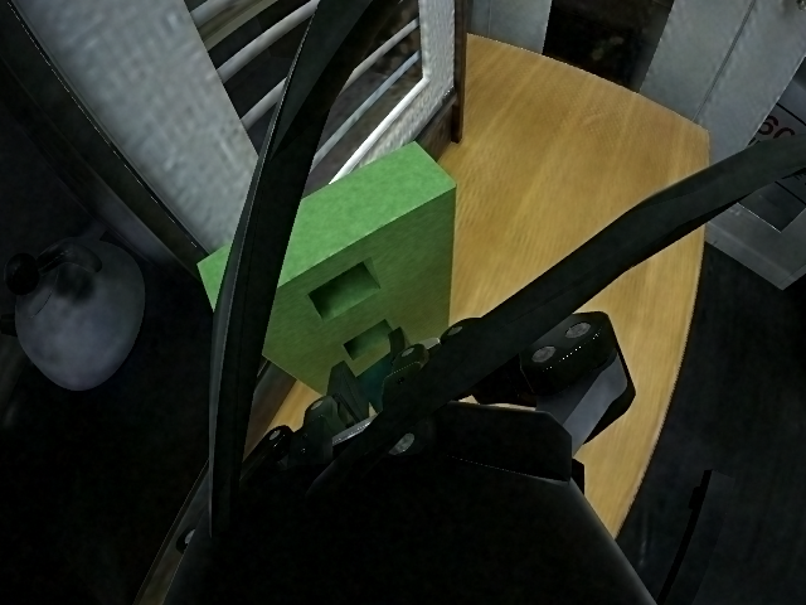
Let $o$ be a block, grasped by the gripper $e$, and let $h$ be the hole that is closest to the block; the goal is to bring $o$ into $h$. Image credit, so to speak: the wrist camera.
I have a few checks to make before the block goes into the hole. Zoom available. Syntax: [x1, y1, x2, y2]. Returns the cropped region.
[280, 290, 410, 420]
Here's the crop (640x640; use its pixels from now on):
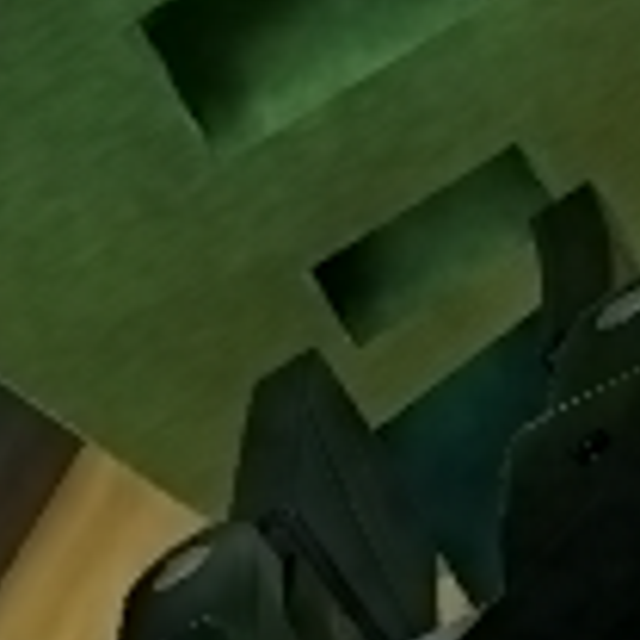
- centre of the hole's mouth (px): (441, 246)
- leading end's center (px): (518, 368)
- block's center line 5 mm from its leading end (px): (544, 410)
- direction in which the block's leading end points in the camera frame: [-0.53, -0.76, 0.37]
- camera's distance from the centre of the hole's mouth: 20.6 cm
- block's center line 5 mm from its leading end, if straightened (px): (544, 410)
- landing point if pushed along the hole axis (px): (426, 220)
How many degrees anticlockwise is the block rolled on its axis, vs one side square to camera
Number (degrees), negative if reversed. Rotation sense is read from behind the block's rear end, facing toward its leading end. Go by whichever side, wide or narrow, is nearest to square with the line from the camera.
15
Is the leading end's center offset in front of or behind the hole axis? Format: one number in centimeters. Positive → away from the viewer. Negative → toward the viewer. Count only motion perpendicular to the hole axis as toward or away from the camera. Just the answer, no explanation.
-0.9
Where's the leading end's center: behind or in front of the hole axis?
in front
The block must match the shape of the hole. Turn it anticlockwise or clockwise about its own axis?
clockwise
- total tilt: 1°
